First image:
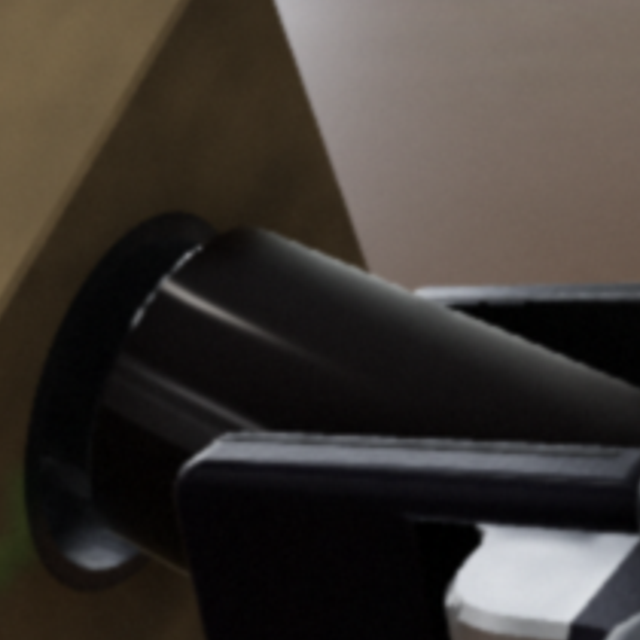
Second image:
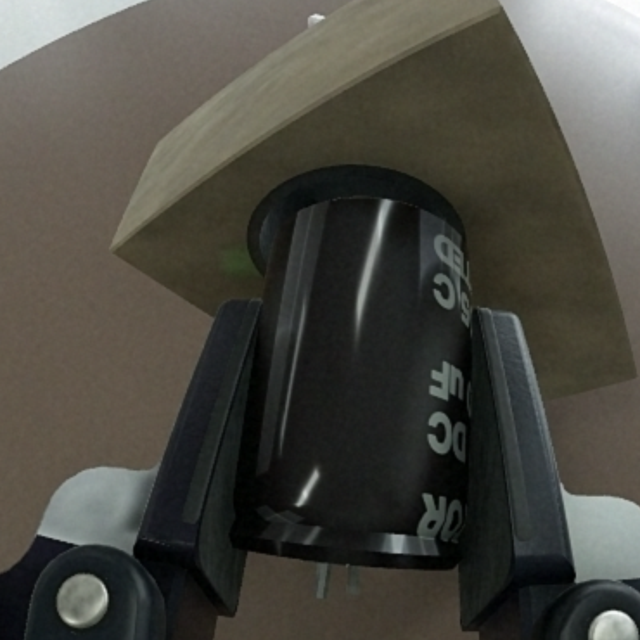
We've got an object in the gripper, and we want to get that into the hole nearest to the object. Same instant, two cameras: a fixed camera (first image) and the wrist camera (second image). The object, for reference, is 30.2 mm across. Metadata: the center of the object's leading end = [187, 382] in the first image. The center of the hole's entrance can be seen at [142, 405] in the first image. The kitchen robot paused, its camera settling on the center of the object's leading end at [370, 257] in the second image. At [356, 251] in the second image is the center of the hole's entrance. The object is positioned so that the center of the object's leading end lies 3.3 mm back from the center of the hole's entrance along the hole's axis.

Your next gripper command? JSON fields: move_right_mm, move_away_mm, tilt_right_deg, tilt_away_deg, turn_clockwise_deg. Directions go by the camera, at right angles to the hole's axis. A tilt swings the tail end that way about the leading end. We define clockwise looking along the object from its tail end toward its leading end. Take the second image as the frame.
{"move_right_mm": -2.3, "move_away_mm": 2.3, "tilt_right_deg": 4, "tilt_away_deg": -7, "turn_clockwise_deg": 0}
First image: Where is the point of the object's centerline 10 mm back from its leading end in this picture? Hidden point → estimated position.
[280, 427]
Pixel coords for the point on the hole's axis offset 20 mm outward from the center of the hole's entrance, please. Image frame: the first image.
[341, 467]
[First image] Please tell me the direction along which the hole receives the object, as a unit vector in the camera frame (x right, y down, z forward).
[-0.84, -0.27, 0.48]
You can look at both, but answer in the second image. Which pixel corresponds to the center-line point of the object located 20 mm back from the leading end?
[358, 380]
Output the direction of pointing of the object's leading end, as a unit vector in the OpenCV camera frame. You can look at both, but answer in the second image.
[0.10, -0.93, 0.36]
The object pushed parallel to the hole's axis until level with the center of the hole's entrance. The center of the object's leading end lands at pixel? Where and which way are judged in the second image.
[371, 241]
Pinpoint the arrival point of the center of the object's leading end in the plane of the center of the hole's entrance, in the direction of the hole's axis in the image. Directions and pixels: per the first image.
[157, 372]
